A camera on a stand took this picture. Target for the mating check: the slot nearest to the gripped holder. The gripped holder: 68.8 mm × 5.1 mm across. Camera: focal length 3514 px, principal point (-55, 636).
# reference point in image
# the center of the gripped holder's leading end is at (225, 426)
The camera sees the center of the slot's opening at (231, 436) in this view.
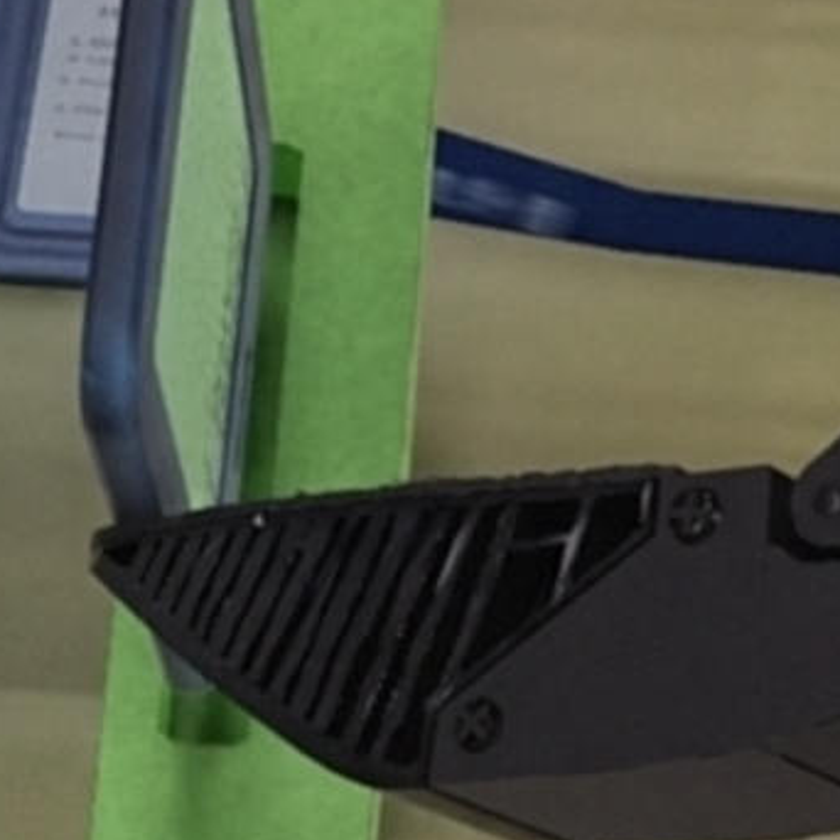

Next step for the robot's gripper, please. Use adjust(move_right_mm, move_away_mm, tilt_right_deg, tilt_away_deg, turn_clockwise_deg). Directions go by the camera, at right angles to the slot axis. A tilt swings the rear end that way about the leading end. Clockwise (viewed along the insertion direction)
adjust(0.6, -0.3, 2, 0, -1)
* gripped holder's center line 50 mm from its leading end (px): (194, 276)
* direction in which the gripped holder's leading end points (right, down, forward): [0.14, 0.25, 0.96]
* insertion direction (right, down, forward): [0.11, 0.25, 0.96]
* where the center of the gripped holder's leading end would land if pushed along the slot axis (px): (225, 434)
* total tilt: 2°
